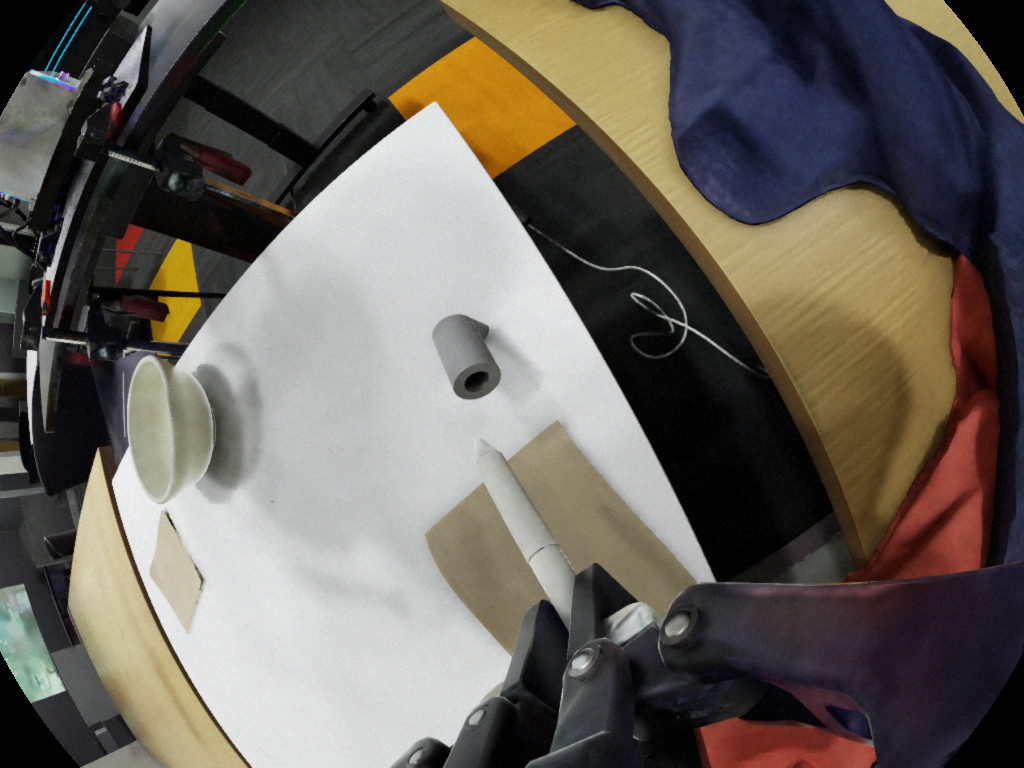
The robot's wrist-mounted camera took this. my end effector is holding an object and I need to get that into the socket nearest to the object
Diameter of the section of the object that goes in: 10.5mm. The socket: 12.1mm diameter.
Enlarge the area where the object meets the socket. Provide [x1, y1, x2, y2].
[300, 340, 540, 580]
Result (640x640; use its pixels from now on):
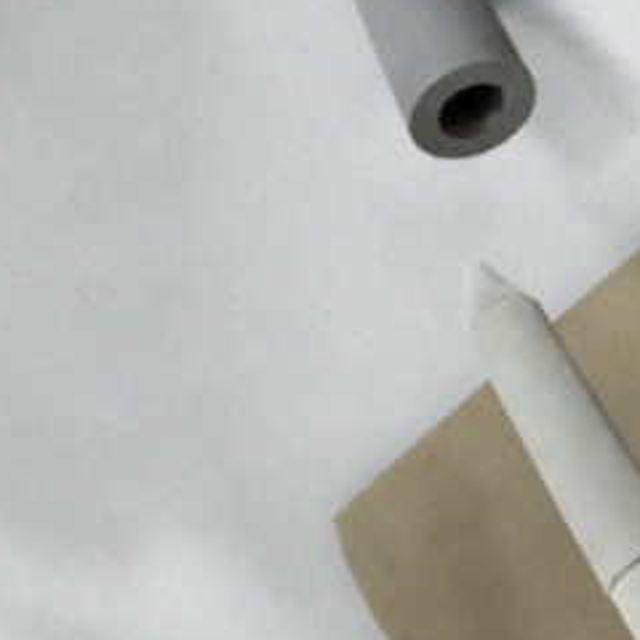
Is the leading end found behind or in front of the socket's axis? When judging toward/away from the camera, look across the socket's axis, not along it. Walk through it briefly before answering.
Leading end at (475, 270), socket at (473, 111)
Gap along the axis ≈ 33.0 mm
Pushed straight in, it lands at (405, 109)
Its miss has a component of 30.9 px toward the viewer
Scale that way ≈ 4.2 px/mm
Offset = 30.9 / 4.2 = 7.4 mm
=> In front
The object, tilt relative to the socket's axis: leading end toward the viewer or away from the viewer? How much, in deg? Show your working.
If it were straight, the object would be seen about 56° from end-on
It's seen about 47° from end-on
Its rear end leans 56 - 47 = 9° toward the viewer, so its leading end points away from the viewer
=> Away, 9°
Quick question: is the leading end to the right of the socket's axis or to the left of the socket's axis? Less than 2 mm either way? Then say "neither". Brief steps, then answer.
Leading end at (475, 270), socket at (473, 111)
Gap along the axis ≈ 33.0 mm
Pushed straight in, it lands at (405, 109)
Its miss has a component of 60.6 px to the left
Scale that way ≈ 6.24 px/mm
Offset = 60.6 / 6.24 = 9.7 mm
=> Left
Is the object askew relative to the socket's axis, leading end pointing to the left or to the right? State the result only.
Left
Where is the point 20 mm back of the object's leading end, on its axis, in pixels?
(533, 371)
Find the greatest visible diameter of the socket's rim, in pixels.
74 px
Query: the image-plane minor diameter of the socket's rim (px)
49 px
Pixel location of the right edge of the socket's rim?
(507, 96)
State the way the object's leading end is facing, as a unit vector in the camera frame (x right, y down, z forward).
[-0.42, -0.54, 0.73]
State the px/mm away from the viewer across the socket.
4.1
